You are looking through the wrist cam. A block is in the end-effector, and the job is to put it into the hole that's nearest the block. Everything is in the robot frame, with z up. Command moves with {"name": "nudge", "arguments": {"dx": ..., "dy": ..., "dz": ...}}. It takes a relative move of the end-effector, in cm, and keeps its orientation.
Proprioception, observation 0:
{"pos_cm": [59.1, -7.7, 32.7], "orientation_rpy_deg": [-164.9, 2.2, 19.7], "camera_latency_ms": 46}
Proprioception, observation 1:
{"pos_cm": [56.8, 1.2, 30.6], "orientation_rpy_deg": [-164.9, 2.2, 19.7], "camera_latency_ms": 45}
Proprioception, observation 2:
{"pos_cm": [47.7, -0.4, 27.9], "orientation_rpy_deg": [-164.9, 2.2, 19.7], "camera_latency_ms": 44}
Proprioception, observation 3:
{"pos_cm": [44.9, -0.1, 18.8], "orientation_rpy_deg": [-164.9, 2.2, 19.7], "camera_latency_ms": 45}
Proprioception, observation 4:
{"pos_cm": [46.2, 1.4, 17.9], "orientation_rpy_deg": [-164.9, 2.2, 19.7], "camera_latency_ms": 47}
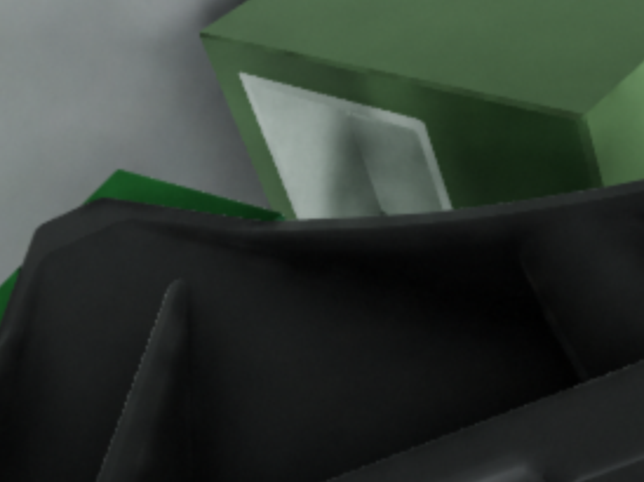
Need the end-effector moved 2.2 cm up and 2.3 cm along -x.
{"name": "nudge", "arguments": {"dx": -2.3, "dy": 0.0, "dz": 2.2}}

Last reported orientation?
[-164.9, 2.2, 19.7]
